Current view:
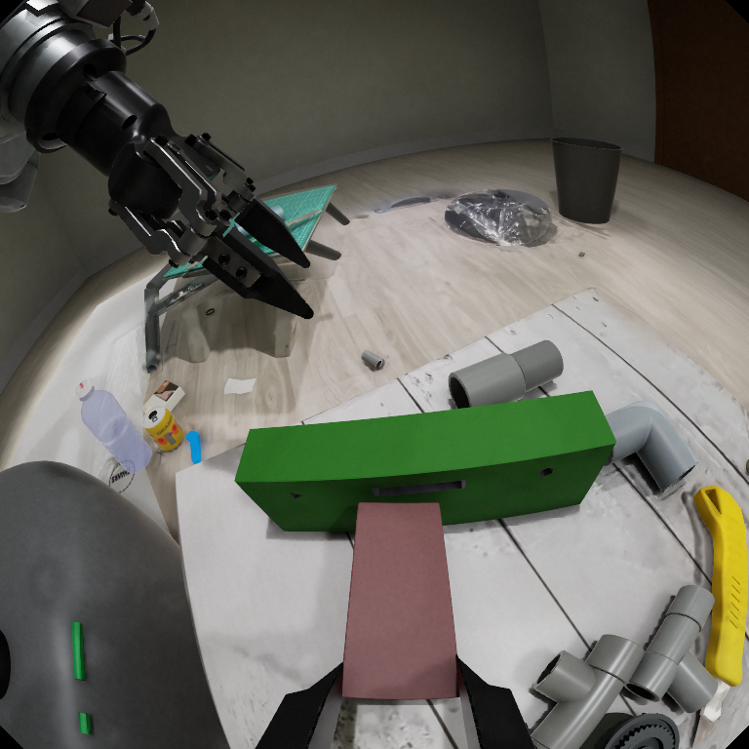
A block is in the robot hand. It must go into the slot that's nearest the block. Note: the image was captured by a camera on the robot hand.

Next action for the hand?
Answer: Tilt the block's tail end 5 degrees farther from the camera, pivoting on its leading end. Roll it 12 degrees counterclockwise, as seen from its tail end. Move the block 9 mm right and 5 mm closer to the camera. Then guide it straight in.
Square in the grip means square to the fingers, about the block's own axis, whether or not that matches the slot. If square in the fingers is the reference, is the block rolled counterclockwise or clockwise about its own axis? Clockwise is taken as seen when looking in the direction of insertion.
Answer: clockwise
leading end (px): (398, 505)
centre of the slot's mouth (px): (419, 489)
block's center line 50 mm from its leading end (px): (400, 614)
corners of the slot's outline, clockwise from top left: (375, 488), (462, 480), (461, 488), (378, 496)
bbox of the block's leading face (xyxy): [358, 501, 439, 509]
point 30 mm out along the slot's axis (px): (421, 552)
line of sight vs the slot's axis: 62 degrees
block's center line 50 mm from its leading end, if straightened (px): (398, 616)
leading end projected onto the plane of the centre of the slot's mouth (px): (398, 494)
